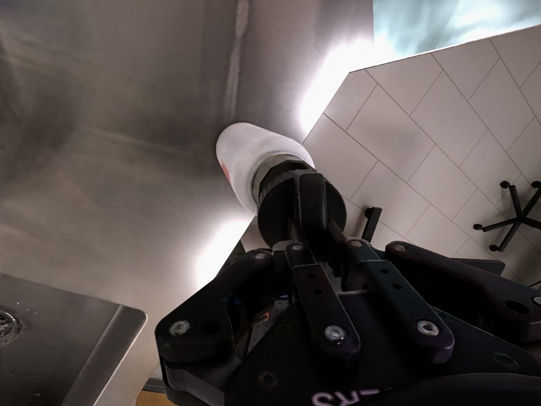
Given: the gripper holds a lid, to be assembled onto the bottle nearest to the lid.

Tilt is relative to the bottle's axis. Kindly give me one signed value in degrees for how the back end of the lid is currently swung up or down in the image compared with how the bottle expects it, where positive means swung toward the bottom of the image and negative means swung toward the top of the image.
-3°
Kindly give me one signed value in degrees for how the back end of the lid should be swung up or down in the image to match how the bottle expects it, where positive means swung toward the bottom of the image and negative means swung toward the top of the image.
+3°
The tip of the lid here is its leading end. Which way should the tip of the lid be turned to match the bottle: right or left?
Left
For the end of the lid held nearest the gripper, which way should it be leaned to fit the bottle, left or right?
right
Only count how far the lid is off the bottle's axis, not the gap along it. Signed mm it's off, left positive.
3.0 mm
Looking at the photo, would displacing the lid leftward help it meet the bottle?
No
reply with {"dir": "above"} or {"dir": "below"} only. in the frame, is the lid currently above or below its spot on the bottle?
{"dir": "below"}
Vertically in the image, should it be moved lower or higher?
Higher
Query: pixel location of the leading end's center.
(298, 210)
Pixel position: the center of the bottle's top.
(290, 193)
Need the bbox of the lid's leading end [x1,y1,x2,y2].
[256, 169, 339, 247]
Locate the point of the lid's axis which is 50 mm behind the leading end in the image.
(309, 236)
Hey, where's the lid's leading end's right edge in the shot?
(339, 208)
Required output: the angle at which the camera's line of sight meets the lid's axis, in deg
22°
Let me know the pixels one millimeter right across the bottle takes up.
1.0
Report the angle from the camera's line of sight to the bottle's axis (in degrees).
28°
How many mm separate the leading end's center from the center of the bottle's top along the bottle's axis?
25.7 mm
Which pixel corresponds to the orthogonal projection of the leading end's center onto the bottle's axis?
(301, 203)
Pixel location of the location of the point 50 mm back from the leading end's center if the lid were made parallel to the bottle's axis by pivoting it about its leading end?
(327, 238)
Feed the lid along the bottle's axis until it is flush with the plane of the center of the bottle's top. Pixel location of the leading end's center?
(287, 199)
